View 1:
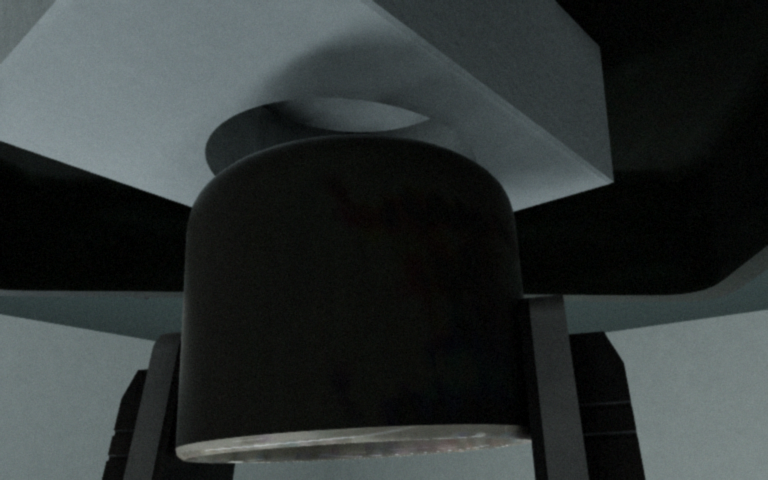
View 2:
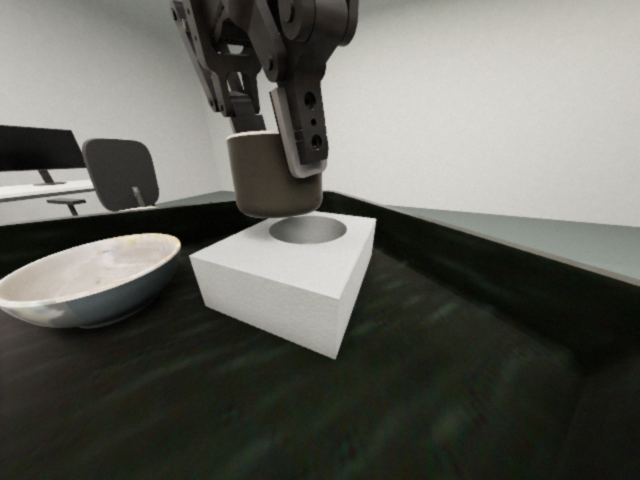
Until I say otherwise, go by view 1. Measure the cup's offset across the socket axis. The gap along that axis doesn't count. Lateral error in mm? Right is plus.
2.1 mm

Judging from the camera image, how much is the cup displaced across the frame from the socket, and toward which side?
2.1 mm toward the right

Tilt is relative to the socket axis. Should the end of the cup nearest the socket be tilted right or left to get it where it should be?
right

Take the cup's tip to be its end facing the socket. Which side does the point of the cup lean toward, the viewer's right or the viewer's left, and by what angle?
The viewer's left, 5°

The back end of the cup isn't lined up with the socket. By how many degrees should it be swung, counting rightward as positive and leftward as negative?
-5°

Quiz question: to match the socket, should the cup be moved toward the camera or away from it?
Away from it

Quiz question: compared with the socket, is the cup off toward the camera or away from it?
Toward it

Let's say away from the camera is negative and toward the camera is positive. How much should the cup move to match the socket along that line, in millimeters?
-18.1 mm
